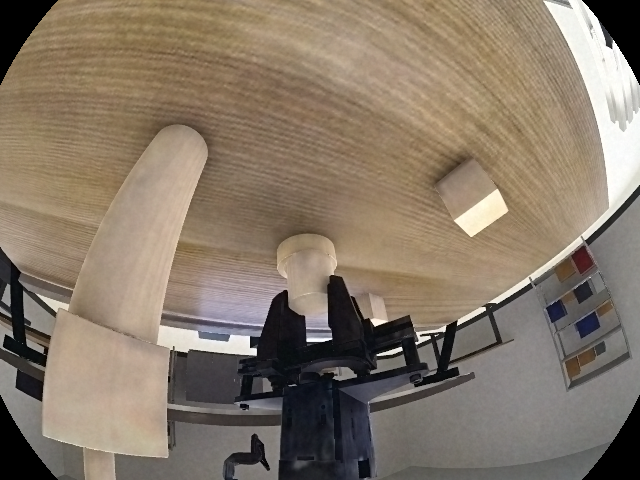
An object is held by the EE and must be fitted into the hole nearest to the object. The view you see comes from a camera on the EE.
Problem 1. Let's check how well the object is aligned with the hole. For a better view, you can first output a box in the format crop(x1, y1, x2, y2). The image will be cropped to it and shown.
crop(240, 220, 360, 340)
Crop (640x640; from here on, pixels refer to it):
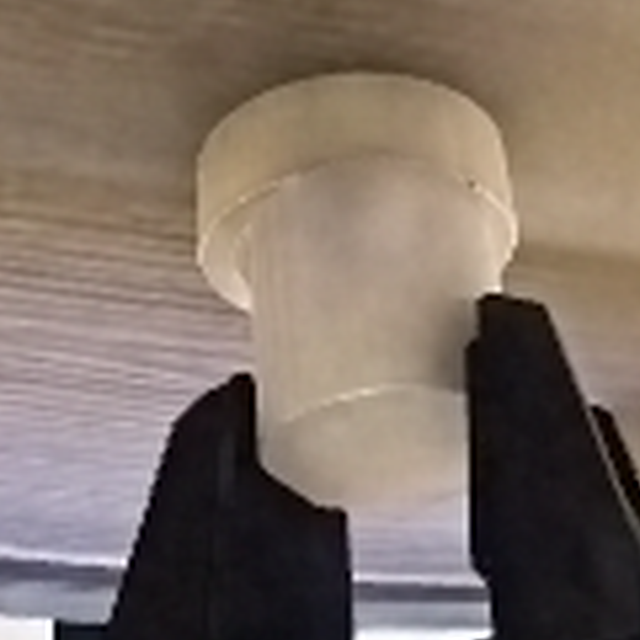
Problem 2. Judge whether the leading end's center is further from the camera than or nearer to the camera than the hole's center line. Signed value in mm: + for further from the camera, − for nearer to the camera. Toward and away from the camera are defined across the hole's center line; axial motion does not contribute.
-11
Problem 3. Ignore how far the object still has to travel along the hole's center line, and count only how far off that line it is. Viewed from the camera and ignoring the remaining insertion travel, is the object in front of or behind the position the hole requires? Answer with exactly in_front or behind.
in_front
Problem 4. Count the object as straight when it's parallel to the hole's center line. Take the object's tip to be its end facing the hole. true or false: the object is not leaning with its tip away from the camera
false
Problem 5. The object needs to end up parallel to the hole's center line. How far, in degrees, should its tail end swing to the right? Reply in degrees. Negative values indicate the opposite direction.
-1
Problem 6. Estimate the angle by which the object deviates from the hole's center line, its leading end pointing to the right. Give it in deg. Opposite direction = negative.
-1
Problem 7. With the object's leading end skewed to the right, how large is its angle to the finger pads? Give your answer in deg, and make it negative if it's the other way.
0
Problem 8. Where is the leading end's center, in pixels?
[368, 233]
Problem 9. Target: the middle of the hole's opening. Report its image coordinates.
[358, 258]
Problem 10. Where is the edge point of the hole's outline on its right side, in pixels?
[483, 246]
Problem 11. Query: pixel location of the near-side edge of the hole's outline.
[351, 189]
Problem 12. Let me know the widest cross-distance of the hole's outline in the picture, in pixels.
250 px
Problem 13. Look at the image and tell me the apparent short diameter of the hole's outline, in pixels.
127 px
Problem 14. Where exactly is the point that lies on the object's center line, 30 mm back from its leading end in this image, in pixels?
[393, 449]
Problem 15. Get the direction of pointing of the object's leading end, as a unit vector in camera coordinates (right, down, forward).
[-0.11, -0.73, 0.67]
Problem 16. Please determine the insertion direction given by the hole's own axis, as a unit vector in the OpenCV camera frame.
[-0.10, -0.80, 0.60]
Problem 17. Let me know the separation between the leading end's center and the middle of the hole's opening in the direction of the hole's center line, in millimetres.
3 mm
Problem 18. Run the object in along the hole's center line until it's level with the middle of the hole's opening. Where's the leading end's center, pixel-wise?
[366, 211]
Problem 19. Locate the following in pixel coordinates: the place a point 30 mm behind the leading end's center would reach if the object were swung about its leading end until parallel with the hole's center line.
[390, 461]
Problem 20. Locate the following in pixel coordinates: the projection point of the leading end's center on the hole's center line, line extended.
[360, 278]
